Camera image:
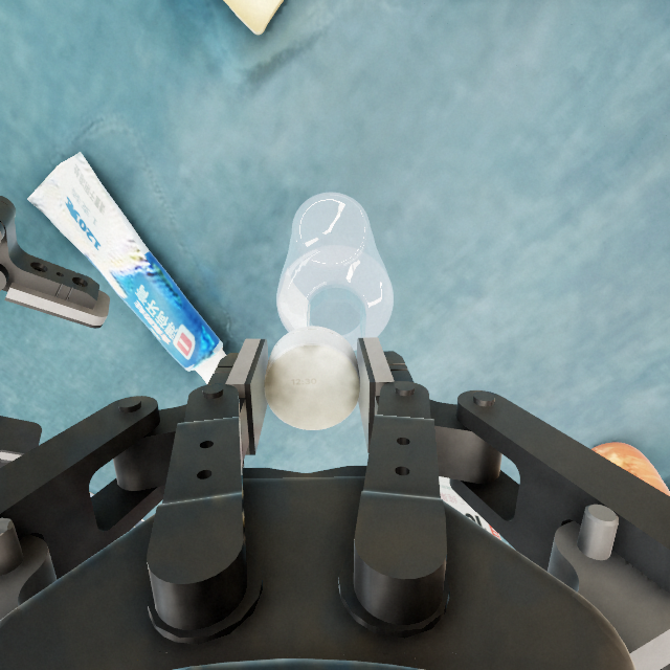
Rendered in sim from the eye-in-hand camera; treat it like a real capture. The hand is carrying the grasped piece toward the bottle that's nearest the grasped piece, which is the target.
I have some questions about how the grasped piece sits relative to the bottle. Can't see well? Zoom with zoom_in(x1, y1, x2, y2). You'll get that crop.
zoom_in(210, 260, 380, 430)
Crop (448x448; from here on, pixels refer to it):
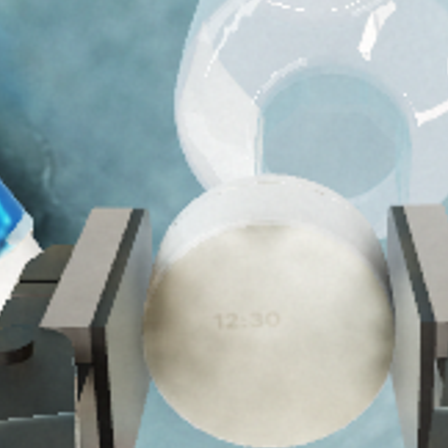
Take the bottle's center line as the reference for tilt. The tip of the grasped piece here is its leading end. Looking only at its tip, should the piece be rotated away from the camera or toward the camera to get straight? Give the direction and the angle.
Toward the camera, 5°
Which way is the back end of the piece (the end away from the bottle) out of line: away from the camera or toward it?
Toward it
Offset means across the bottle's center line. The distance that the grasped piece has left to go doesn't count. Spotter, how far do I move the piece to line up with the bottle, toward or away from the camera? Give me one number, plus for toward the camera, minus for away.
+1.2 mm
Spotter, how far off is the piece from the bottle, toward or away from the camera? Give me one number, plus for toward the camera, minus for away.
-1.2 mm
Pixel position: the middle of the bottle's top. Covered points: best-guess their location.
(332, 176)
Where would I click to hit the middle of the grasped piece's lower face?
(271, 282)
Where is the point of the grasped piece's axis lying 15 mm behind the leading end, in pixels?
(269, 333)
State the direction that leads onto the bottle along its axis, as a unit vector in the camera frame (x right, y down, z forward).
[-0.01, -0.44, 0.90]
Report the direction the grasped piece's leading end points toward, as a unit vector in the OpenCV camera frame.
[-0.03, -0.35, 0.94]
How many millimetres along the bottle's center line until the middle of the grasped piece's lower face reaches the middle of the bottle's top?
31.7 mm
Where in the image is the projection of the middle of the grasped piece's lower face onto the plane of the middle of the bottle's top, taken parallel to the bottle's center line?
(277, 182)
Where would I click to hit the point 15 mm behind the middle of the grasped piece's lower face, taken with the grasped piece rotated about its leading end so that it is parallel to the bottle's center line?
(267, 343)
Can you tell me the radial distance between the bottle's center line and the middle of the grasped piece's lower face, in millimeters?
8.8 mm
